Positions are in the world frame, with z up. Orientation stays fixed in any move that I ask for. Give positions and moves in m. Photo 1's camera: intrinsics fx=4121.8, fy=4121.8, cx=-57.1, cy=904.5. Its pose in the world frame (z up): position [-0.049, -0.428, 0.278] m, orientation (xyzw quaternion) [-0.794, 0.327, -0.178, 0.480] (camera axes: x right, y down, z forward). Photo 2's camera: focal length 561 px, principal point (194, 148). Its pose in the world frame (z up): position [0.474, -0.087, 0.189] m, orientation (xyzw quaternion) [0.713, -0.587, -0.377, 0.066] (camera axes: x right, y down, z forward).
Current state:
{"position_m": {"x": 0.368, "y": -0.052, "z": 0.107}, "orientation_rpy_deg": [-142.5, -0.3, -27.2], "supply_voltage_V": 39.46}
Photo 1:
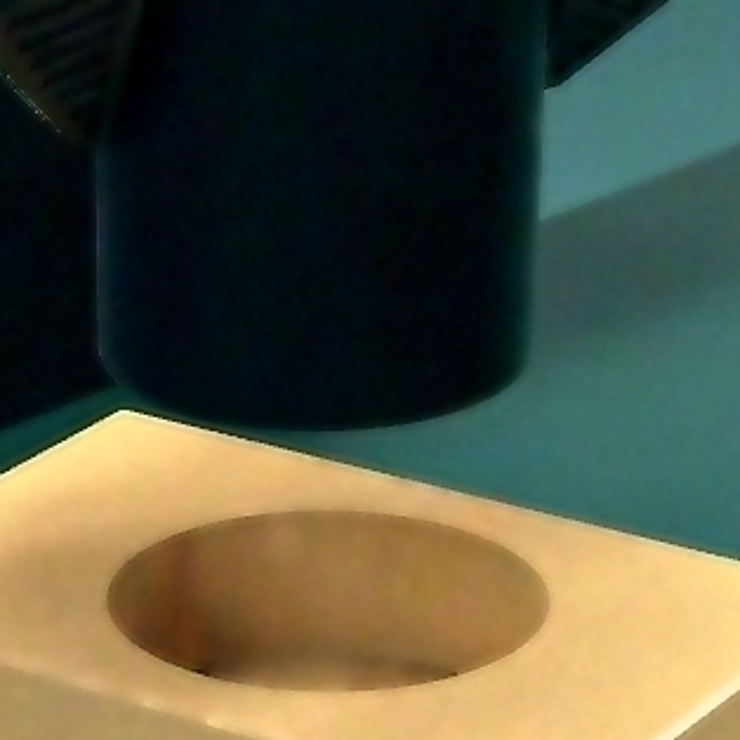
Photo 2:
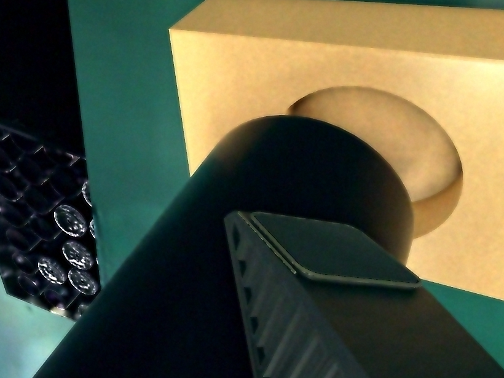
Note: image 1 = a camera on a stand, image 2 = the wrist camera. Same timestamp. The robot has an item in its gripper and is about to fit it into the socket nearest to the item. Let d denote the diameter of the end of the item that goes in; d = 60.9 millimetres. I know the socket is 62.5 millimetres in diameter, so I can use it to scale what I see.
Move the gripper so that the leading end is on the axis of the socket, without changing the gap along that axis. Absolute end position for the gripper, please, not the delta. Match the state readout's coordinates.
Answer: {"x": 0.361, "y": -0.061, "z": 0.107}
